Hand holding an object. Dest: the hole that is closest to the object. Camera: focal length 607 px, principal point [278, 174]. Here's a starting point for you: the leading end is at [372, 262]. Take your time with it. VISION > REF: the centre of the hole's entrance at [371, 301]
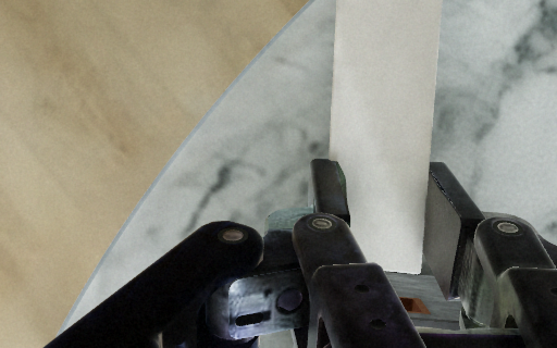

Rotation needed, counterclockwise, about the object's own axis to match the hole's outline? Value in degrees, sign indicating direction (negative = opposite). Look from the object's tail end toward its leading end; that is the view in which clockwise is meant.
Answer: +10.9
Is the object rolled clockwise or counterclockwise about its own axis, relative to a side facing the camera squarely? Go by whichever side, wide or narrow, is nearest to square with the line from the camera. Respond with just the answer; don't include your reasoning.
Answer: clockwise
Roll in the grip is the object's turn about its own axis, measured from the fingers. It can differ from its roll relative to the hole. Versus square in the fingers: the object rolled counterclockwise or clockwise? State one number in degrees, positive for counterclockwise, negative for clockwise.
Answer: -14.8
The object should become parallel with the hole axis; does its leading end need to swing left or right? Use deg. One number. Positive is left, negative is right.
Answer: +1.0
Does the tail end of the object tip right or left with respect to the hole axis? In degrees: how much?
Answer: left, 1.0°
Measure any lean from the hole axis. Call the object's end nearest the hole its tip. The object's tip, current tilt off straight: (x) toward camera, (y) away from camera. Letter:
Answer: y
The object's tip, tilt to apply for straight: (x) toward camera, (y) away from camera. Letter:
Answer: x
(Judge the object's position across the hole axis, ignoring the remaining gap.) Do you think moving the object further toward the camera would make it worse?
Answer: Yes
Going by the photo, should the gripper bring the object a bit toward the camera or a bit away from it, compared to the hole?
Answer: A bit away from the camera, 7.0 mm.
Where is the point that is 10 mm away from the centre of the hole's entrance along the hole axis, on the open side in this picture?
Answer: [374, 268]
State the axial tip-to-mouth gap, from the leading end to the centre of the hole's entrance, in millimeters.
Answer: 13.1 mm
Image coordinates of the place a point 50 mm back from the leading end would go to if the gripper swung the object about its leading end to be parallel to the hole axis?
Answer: [387, 85]
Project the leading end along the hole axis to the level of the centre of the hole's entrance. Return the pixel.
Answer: [369, 308]
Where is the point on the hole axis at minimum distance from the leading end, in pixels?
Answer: [375, 258]
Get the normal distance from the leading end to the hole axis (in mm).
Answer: 7.0 mm
